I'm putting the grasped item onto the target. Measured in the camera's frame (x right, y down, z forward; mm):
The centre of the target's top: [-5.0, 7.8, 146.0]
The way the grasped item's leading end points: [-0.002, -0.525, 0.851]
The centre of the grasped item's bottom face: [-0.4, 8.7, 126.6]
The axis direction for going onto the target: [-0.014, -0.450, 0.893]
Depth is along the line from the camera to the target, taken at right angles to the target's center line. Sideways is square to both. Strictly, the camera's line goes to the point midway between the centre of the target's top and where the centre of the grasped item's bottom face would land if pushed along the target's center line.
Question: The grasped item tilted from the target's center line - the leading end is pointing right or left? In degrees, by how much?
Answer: Right, 0.6°
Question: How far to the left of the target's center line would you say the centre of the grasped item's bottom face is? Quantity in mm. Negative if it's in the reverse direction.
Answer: -4.2
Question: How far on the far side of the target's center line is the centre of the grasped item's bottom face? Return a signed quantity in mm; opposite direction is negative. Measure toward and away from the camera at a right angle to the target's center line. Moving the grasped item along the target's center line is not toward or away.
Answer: -8.0
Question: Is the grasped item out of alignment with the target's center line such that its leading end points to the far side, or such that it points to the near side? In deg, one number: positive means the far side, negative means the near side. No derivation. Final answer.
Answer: -5.0
